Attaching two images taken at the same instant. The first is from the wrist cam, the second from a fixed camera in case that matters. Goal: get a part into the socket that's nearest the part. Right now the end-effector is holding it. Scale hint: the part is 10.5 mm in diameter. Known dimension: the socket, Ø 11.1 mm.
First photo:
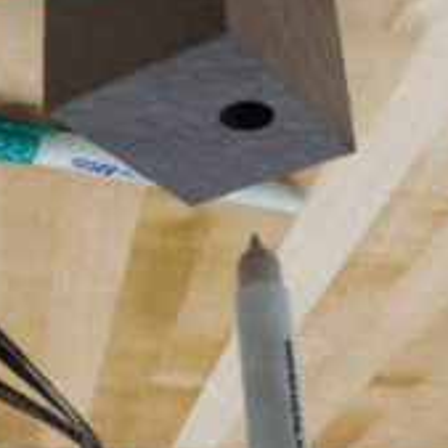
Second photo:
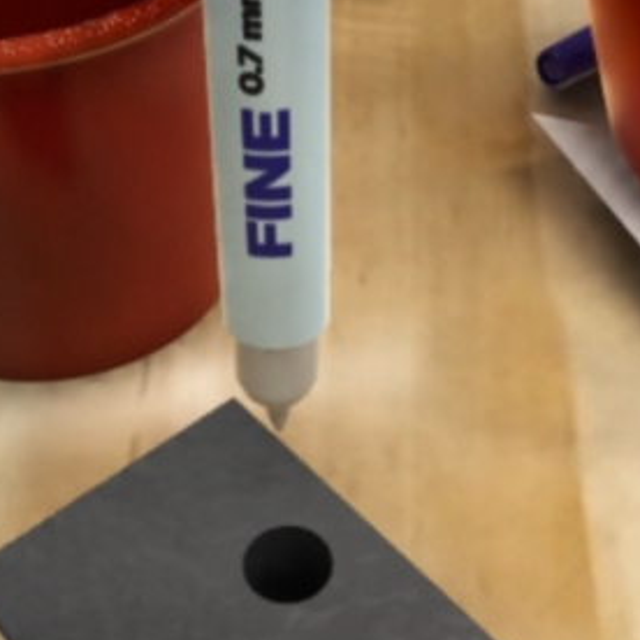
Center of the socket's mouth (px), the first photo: x=246, y=116
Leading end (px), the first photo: x=254, y=234
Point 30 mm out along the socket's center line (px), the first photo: x=257, y=247
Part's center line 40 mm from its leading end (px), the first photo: x=275, y=419
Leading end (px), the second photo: x=279, y=429
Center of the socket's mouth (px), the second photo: x=287, y=563
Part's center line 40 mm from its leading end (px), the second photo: x=268, y=76
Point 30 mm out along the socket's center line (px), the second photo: x=281, y=409
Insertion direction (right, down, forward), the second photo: [-0.02, 0.66, 0.75]
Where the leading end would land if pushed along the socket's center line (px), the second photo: x=285, y=565
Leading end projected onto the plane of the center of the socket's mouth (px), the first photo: x=245, y=117
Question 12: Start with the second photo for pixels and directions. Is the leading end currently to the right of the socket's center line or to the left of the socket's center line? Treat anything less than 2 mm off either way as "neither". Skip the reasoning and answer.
neither
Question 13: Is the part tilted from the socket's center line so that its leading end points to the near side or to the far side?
Near side
